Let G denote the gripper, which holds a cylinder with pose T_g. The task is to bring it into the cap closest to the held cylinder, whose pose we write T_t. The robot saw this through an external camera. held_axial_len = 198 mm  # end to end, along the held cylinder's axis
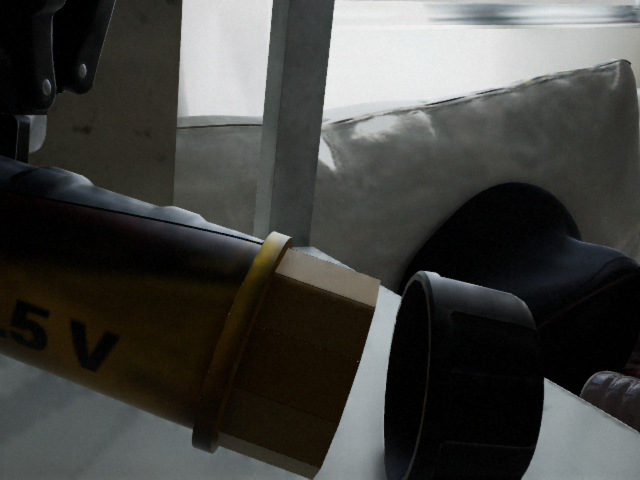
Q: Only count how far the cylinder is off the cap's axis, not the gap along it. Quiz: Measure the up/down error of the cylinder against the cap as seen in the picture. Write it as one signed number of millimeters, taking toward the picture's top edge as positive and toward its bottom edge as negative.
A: -1.2 mm

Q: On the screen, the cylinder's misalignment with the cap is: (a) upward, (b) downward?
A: (b) downward

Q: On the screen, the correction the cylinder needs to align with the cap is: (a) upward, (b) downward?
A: (a) upward

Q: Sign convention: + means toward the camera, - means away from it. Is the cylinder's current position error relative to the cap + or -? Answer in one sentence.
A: The error is +.

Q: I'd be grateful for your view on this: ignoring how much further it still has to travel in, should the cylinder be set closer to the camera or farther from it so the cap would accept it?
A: farther

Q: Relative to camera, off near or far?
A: Near

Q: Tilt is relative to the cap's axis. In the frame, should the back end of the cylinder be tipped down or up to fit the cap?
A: down
